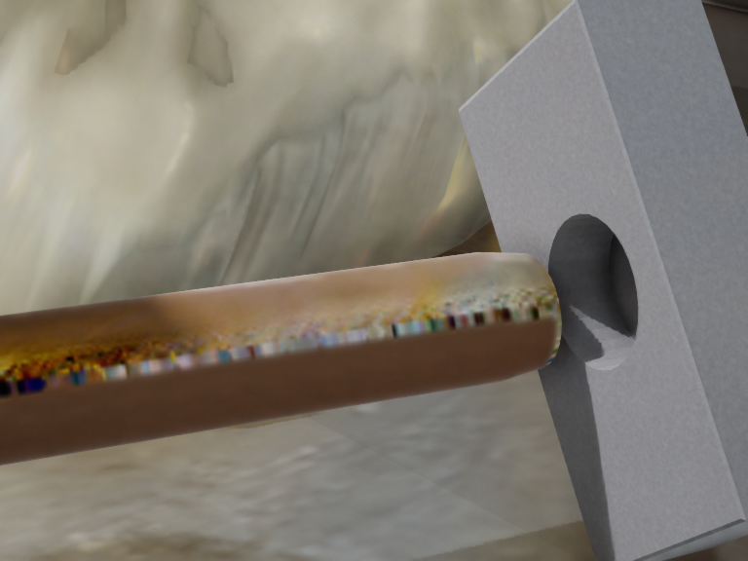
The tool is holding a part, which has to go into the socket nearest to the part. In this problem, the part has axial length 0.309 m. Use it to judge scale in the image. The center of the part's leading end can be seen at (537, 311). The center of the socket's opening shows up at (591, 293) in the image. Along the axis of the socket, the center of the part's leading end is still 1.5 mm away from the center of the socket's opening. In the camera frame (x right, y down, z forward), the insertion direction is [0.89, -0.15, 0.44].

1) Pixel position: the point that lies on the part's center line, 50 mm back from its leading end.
(322, 345)

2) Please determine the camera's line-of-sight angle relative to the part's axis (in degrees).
59°

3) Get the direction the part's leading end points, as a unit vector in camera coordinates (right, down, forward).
[0.89, -0.13, 0.44]

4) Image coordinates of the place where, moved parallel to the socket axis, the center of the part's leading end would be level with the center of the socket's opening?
(543, 310)

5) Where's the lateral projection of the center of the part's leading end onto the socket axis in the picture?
(585, 294)

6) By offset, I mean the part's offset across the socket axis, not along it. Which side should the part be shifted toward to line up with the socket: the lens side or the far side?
the lens side

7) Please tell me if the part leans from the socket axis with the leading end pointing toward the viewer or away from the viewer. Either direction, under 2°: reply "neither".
neither

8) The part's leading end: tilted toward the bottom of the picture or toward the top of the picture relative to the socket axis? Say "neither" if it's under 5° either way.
neither
